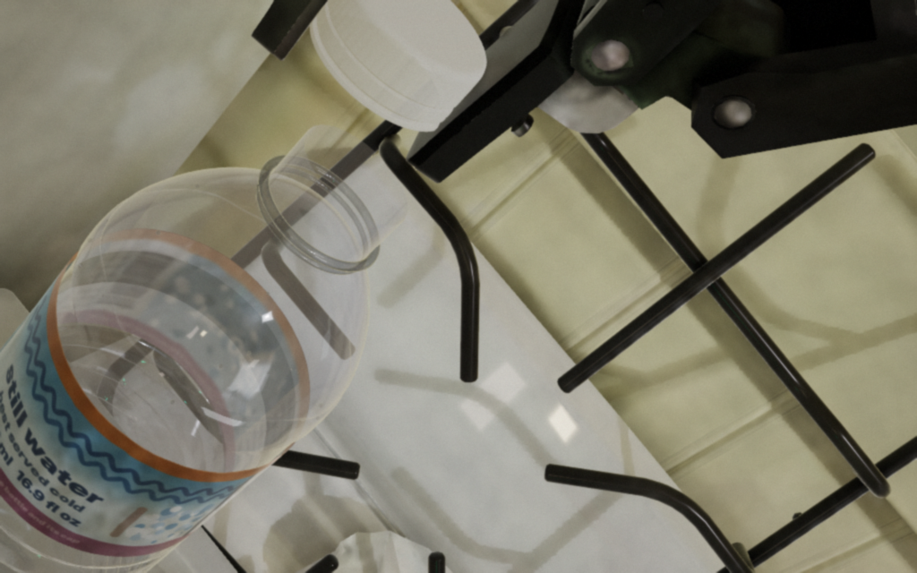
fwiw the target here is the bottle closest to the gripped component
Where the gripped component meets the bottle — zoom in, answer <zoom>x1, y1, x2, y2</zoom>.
<zoom>50, 10, 470, 430</zoom>
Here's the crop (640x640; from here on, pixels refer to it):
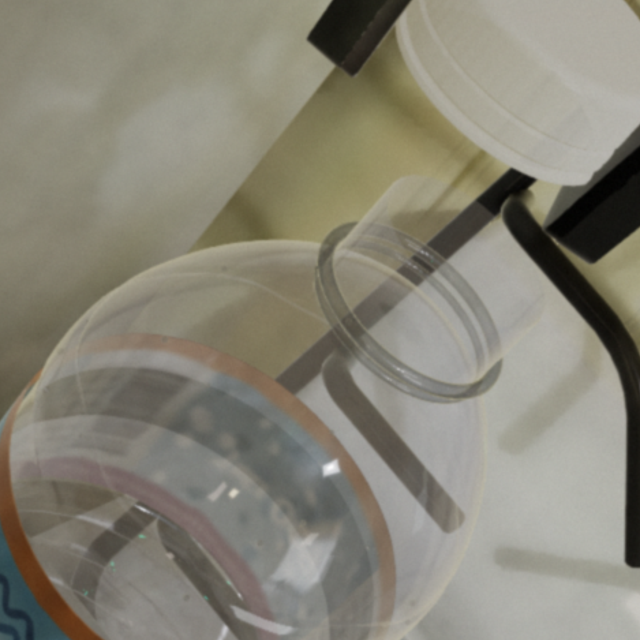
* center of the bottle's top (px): [417, 304]
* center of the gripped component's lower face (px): [506, 89]
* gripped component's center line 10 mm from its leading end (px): [557, 23]
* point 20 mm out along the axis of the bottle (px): [515, 201]
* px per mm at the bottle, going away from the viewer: 4.0
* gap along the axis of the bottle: 0.0308 m
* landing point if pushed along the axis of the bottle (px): [351, 262]
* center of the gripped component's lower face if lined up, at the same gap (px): [574, 140]
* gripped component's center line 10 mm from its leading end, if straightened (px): [563, 25]
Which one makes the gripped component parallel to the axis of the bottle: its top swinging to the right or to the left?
right
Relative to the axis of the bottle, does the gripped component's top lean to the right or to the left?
left
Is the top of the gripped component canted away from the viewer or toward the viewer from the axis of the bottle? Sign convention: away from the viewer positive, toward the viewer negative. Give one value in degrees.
-5.6
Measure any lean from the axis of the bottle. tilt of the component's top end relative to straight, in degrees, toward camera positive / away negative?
+5.6°
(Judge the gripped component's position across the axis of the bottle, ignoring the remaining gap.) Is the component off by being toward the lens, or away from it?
Toward the lens, 3.4 mm.
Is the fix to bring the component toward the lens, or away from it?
Away from the lens, 3.4 mm.
